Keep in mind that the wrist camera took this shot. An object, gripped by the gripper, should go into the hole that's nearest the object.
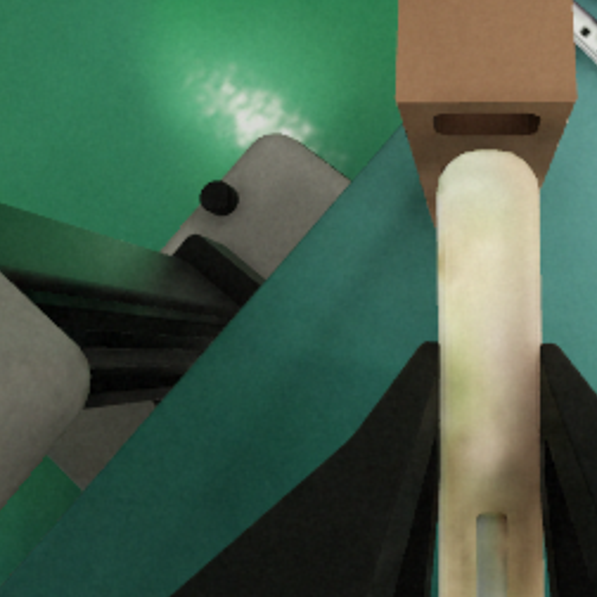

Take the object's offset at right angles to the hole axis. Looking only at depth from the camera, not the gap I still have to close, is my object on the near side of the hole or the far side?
It's on the near side.
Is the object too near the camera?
Yes
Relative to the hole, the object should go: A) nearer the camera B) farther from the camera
B
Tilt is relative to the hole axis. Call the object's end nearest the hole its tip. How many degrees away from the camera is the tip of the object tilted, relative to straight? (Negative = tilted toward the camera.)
-15°
